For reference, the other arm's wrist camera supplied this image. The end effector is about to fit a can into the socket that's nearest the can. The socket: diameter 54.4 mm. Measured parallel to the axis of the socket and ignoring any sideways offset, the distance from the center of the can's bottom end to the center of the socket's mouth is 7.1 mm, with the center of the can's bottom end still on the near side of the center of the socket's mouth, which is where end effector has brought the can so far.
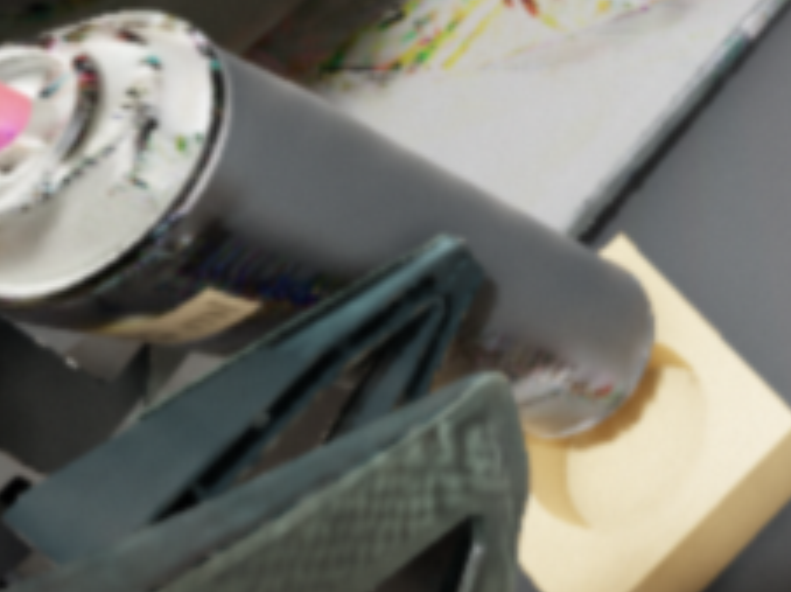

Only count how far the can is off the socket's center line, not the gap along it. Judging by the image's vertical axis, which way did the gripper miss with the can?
Up
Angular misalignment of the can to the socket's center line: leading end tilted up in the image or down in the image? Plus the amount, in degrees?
Up, 4 degrees
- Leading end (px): [570, 345]
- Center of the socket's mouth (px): [614, 429]
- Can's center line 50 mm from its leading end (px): [471, 307]
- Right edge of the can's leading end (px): [655, 342]
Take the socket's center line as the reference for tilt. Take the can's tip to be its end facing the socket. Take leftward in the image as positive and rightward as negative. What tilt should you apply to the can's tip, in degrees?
7°
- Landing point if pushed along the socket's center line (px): [579, 351]
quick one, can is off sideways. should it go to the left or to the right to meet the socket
to the right
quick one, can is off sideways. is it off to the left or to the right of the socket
to the left
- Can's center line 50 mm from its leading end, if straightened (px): [497, 292]
